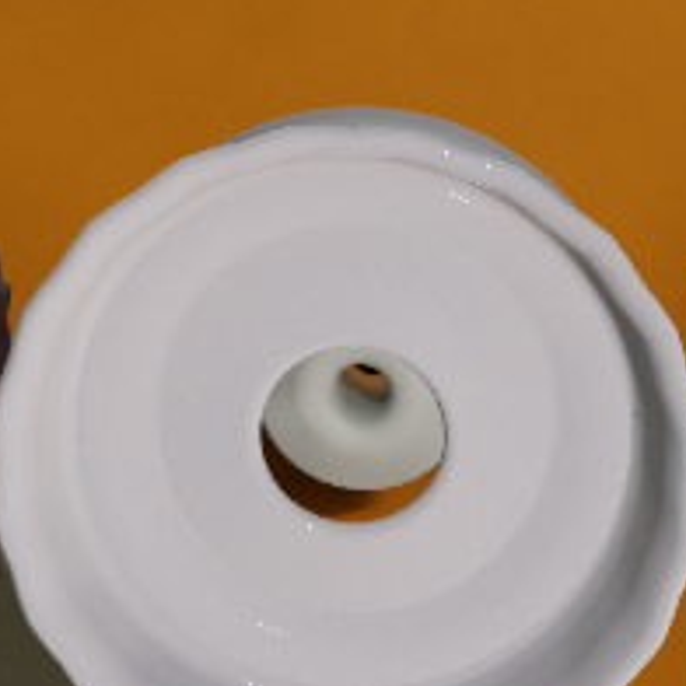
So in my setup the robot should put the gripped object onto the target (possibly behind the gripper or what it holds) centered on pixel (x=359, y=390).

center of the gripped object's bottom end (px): (361, 376)
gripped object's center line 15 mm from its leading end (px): (350, 440)
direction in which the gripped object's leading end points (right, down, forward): [0.04, -0.18, 0.98]
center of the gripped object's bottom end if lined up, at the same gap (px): (354, 404)
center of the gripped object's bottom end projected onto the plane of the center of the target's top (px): (366, 363)
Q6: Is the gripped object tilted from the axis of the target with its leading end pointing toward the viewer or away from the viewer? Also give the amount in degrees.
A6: 2° away
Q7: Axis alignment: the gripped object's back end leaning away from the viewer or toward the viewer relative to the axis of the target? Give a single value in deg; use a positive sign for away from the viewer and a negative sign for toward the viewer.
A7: -2
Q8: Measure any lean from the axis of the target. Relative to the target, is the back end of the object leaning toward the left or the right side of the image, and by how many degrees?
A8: Toward the right side, 4 degrees
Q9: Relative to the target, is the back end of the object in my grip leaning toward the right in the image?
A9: Yes
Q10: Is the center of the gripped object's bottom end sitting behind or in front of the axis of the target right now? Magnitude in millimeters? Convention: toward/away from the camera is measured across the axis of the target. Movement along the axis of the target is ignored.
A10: 2.3 mm in front
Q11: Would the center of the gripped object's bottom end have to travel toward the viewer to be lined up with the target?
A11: no
